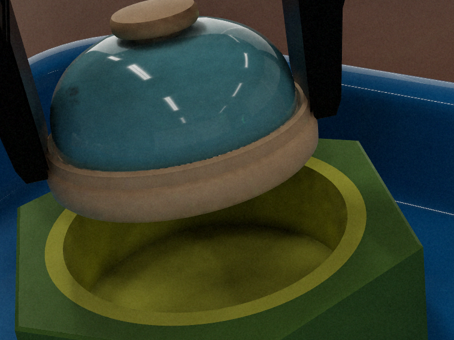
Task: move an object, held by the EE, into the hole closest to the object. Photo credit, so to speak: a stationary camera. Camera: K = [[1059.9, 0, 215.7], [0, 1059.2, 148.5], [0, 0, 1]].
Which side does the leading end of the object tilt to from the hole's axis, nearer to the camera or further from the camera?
Nearer

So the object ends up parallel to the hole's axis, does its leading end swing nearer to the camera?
No

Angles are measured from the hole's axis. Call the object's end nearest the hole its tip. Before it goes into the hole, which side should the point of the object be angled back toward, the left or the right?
It should be angled back toward the left.

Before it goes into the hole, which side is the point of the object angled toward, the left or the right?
It's angled toward the right.

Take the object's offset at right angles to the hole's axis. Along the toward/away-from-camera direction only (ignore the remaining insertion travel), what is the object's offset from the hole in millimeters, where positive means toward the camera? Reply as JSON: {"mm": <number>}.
{"mm": -4}

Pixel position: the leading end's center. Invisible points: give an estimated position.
x=184, y=160

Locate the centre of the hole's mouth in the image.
x=204, y=223

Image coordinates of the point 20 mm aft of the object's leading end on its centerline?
x=168, y=84

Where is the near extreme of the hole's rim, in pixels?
x=219, y=308

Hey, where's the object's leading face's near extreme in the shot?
x=193, y=218

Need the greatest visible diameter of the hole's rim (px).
287 px

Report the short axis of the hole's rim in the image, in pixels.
153 px

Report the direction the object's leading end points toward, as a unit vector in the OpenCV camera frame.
[0.18, 0.91, 0.38]

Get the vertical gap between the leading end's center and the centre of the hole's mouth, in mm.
17 mm

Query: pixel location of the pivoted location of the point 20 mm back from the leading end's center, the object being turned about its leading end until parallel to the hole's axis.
x=172, y=87

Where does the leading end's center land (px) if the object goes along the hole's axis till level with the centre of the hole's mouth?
x=194, y=217

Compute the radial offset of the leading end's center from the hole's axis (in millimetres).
4 mm

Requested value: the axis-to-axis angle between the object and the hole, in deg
6.5°
